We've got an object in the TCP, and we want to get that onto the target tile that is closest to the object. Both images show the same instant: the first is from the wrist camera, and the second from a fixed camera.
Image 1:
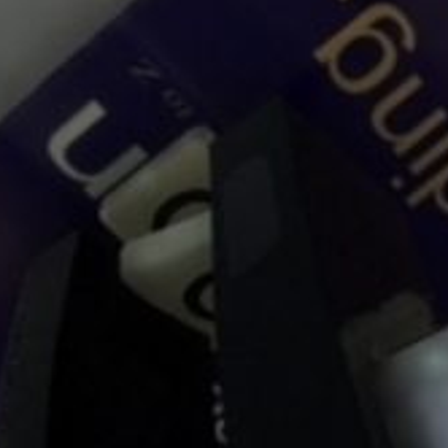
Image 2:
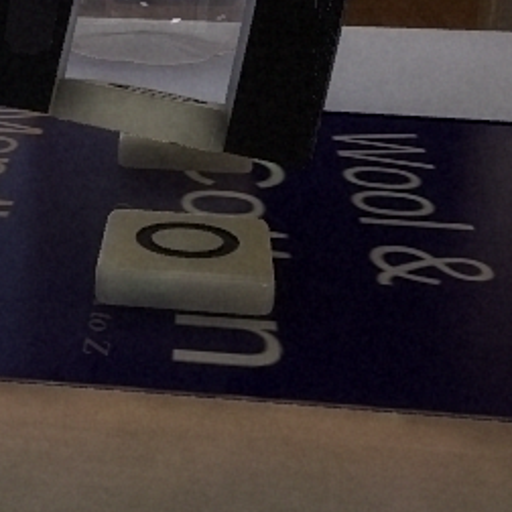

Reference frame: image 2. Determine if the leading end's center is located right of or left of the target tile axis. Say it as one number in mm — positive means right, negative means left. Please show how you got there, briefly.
Leading end at (150, 131), target tile at (186, 240)
Gap along the axis ≈ 12.1 mm
Pushed straight on, it lands at (145, 232)
Its miss has a component of 41.7 px left
Scale that way ≈ 8.8 px/mm
Offset = 41.7 / 8.8 = 4.7 mm
=> -4.7
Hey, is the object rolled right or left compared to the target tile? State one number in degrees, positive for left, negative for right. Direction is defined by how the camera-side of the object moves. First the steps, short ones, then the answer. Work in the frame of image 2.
Across its leading end, its midline runs from (69, 114) to (233, 149)
Matched to the target tile, that would run from (66, 115) to (235, 148)
So it's rolled about 12° left
=> 12
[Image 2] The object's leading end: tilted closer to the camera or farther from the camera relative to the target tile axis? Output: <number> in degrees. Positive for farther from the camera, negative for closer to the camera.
-13
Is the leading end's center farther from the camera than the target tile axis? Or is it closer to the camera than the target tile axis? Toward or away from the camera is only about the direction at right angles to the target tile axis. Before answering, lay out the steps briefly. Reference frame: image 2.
Image 2: leading end at (150, 131), target tile at (186, 240)
Image 1: leading end at (233, 265), target tile at (195, 225)
Let g be the gap along the axis, d the offset away from image 2's camera, and s the offset to the right in image 2
s ≈ -4.7 mm
In image 2 it looks 11.8 mm out along the axis: 0.93 g + 0.37 d + 0.01 s = 11.8
In image 1 it looks 4.4 mm across the axis (right is positive): 0.69 d - 0.72 s = 4.4
Solving: g = 12.2 mm, d = 1.5 mm
=> farther
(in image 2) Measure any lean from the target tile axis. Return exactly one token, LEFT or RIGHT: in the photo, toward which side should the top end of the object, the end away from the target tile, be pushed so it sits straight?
LEFT
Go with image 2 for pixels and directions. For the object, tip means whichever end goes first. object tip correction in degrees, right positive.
8
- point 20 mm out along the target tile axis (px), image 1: (194, 324)
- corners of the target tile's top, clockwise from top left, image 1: (92, 217), (200, 131), (297, 229), (190, 304)
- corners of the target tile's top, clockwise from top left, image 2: (108, 205), (269, 215), (277, 280), (93, 267)
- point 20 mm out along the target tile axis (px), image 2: (196, 68)
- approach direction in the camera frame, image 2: [-0.03, 0.96, 0.27]
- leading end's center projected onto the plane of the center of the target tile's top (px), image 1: (228, 212)
